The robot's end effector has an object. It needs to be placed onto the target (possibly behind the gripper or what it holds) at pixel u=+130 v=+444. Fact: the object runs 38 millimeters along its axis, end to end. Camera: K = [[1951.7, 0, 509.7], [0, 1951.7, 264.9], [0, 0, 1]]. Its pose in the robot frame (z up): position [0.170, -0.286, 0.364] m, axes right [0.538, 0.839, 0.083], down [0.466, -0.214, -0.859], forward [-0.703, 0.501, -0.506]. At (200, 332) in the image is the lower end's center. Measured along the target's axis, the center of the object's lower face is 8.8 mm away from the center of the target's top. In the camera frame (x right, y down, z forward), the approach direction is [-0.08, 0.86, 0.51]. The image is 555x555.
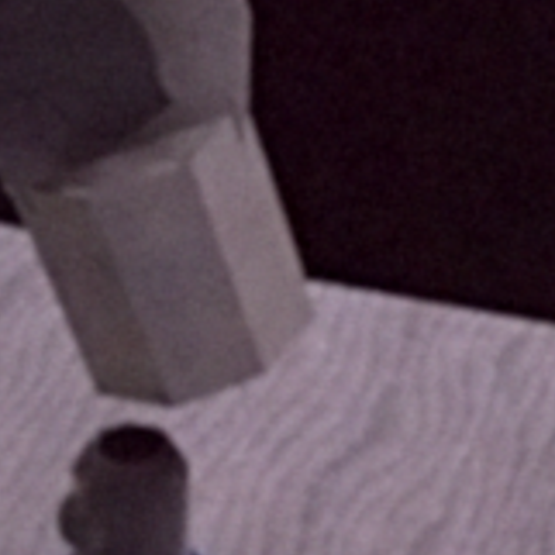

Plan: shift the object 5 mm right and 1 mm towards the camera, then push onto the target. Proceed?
No. That move goes the wrong way. Swing the object's back end 17 degrees right and 2 degrees away from the camera, pivoting on its lower end. Shift the object 5 mm left and 1 mm towards the camera. Then push it straight on.
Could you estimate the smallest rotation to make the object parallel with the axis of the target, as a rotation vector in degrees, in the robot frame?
[-17, 5, 0]
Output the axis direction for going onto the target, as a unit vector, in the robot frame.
[0.00, 0.00, -1.00]
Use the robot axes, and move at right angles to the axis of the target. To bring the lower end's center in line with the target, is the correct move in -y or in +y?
-y
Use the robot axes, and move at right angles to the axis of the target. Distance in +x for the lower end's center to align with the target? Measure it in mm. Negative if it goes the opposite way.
-1
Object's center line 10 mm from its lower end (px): (156, 218)
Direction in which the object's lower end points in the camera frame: [0.21, 0.80, 0.57]
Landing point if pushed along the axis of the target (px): (199, 433)
